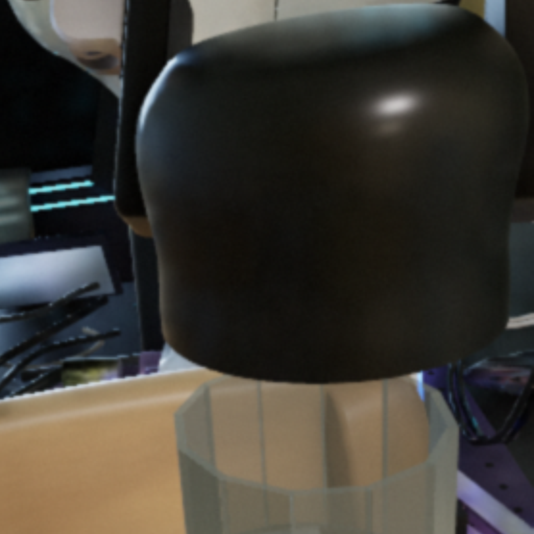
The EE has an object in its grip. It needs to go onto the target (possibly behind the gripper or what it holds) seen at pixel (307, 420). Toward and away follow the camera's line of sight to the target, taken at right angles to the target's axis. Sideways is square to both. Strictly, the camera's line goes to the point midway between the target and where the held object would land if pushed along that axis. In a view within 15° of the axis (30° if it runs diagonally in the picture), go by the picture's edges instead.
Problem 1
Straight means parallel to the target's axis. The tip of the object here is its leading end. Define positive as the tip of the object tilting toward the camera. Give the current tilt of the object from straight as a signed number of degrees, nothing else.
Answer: 4
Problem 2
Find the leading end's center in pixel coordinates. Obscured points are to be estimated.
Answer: (324, 315)
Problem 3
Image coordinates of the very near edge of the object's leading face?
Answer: (328, 384)
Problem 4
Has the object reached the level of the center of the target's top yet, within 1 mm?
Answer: No
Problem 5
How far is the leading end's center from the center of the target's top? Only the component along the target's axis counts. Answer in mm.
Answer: 18.2 mm
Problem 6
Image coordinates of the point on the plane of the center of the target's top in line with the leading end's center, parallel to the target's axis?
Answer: (327, 418)
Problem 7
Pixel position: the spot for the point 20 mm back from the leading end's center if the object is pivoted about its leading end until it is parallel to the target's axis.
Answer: (321, 190)
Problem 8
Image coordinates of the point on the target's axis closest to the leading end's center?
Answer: (304, 317)
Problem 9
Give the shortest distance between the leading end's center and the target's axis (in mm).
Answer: 2.9
